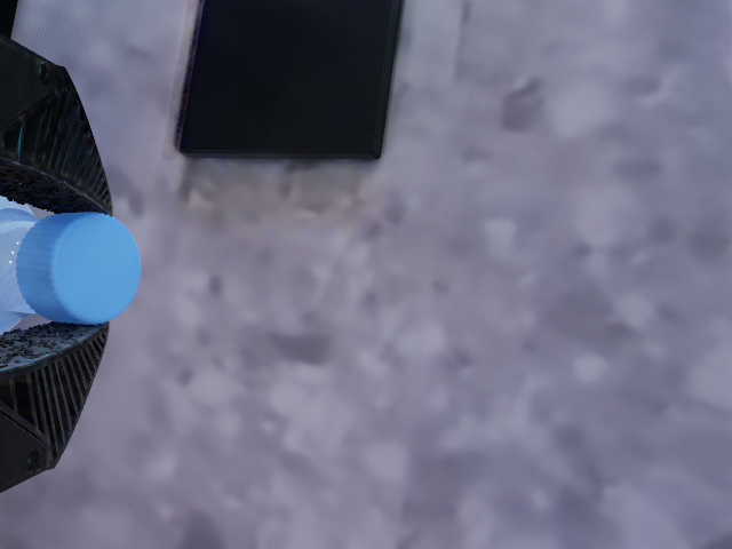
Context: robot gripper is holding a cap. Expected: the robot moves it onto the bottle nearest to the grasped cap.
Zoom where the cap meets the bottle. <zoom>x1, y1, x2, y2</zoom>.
<zoom>0, 170, 190, 360</zoom>
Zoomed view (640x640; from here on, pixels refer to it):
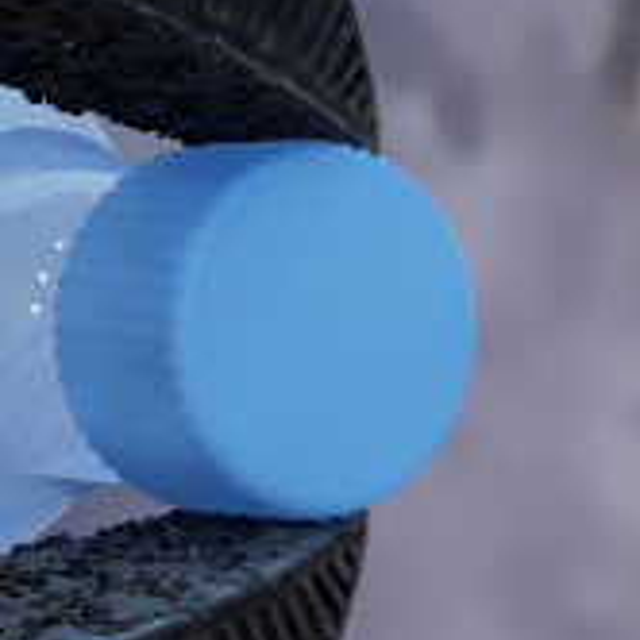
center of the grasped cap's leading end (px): (221, 328)
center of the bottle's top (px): (124, 328)
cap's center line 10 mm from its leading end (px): (305, 330)
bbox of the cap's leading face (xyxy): [51, 144, 368, 512]
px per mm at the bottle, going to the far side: 10.5
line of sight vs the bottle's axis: 40°
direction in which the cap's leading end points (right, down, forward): [-0.88, -0.02, 0.47]
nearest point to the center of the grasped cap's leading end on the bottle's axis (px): (168, 332)
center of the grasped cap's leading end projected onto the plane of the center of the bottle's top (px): (177, 324)
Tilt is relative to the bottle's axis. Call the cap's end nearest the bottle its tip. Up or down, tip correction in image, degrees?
Up 3°
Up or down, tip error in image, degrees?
Down 3°
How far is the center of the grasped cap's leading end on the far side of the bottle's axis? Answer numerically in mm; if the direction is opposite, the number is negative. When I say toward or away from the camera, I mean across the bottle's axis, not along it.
+5.1
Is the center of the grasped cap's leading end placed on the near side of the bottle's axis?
no
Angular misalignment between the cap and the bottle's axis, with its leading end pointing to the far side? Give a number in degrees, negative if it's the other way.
+3
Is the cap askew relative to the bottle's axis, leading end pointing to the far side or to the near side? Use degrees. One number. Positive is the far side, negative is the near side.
+3
